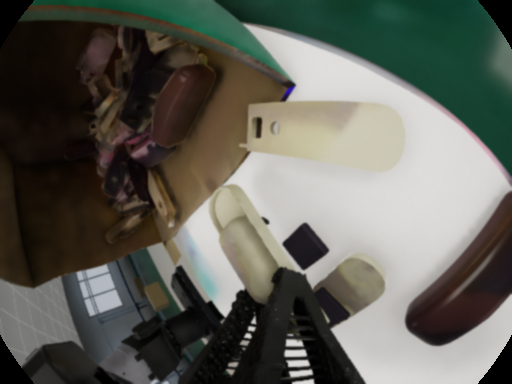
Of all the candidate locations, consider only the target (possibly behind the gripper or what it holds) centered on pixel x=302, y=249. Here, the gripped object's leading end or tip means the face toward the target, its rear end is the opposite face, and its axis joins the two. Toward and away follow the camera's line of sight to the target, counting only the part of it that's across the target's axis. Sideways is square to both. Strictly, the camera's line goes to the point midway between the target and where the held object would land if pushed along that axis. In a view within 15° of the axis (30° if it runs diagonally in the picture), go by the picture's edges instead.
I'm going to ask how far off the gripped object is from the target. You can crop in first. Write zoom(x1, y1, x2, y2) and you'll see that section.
zoom(160, 120, 410, 370)
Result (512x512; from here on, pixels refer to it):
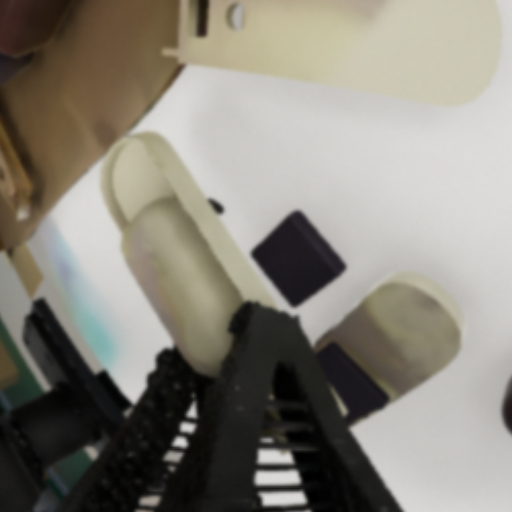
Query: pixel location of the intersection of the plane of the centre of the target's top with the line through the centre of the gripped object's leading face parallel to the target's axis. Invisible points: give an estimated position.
(284, 254)
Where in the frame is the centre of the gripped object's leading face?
(221, 297)
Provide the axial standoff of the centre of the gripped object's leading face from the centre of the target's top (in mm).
33.3 mm
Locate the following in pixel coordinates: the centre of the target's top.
(291, 264)
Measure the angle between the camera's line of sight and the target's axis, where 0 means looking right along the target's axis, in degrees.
40 degrees
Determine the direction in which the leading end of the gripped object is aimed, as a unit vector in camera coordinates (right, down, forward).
[0.68, -0.19, 0.71]
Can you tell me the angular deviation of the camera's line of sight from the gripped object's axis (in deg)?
50 degrees
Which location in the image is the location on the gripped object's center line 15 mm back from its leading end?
(185, 321)
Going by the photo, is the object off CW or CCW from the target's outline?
It's off 7° CW.
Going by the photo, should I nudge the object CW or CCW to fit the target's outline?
Nudge it 7° CCW.
